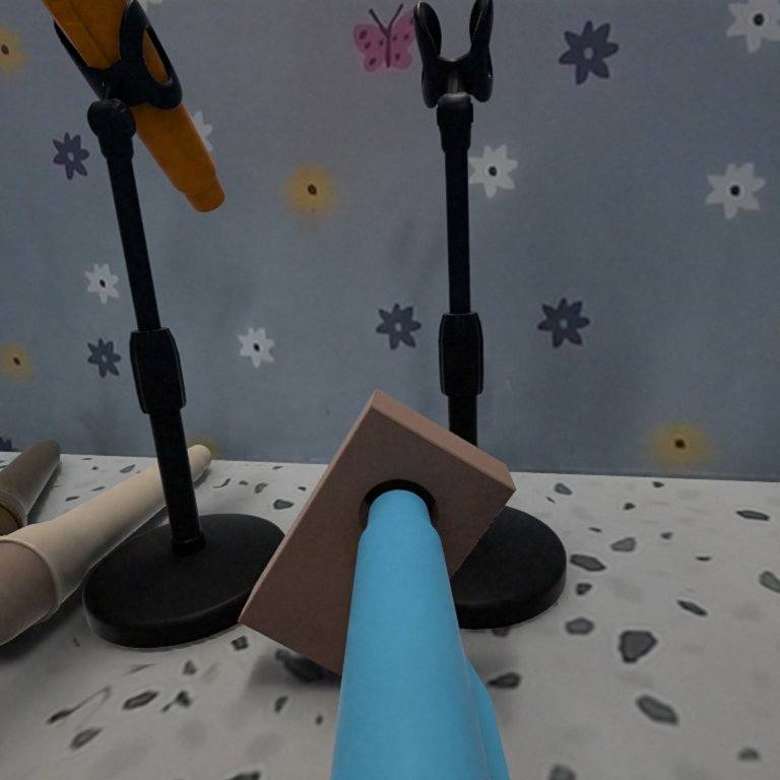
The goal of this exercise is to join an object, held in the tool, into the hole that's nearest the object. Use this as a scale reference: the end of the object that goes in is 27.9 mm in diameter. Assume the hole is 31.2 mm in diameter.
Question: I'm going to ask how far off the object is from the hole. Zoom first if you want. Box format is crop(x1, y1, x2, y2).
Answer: crop(210, 450, 540, 780)
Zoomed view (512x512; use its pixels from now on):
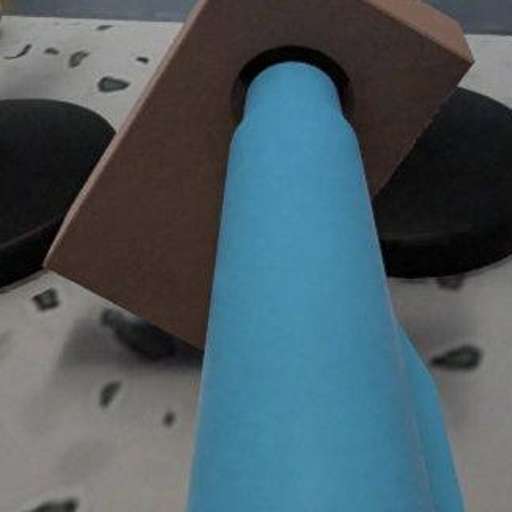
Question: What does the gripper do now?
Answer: Swing the object's tail end 4 degrees to the left and 5 degrees nearer to the camera, pivoting on its leading end. Shift the object 1.7 mm further from the camera. Then slide it straight in.
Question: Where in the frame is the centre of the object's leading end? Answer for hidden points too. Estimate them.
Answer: (291, 98)
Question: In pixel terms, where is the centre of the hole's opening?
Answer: (292, 102)
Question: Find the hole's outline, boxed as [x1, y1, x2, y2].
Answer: [230, 45, 354, 157]
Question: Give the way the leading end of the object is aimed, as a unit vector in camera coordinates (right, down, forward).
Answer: [-0.01, -0.34, 0.94]
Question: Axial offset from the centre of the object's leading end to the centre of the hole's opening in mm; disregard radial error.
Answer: 1.2 mm
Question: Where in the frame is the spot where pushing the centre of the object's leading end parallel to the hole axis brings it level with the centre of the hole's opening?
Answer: (292, 96)
